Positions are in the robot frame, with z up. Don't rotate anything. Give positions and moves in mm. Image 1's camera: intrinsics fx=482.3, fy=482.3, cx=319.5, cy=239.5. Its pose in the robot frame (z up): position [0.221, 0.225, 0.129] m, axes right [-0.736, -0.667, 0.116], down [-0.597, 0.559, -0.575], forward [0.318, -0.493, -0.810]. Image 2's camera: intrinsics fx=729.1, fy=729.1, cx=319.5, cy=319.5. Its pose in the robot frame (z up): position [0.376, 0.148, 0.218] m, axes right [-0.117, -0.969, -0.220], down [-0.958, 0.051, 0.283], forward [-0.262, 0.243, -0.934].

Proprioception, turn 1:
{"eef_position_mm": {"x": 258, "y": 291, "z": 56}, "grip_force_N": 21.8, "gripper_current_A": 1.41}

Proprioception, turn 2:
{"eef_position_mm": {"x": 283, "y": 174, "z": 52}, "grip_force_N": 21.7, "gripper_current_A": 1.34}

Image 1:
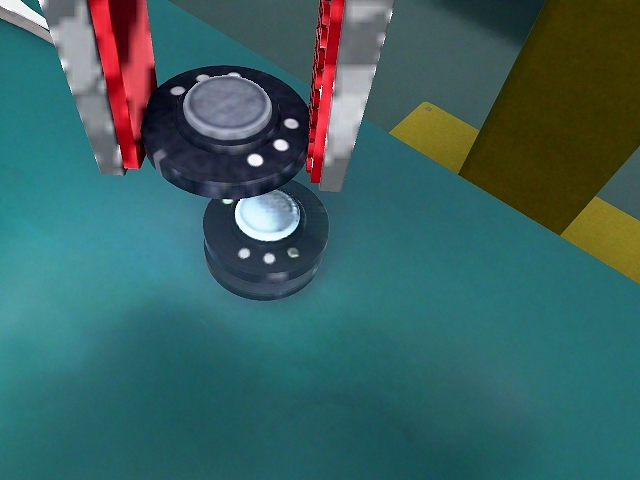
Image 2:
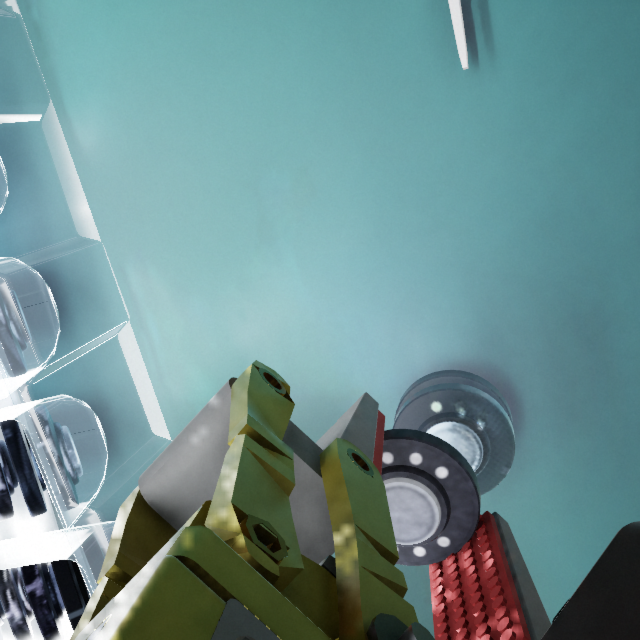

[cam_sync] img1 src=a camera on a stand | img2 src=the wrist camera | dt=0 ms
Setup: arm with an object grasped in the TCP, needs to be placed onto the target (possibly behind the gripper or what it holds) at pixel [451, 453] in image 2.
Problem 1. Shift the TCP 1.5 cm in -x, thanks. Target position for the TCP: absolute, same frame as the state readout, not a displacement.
{"x": 268, "y": 174, "z": 52}
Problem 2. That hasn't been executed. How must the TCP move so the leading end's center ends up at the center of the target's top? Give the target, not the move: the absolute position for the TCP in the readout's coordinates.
{"x": 279, "y": 165, "z": 22}
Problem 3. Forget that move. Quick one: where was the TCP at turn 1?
{"x": 258, "y": 291, "z": 56}
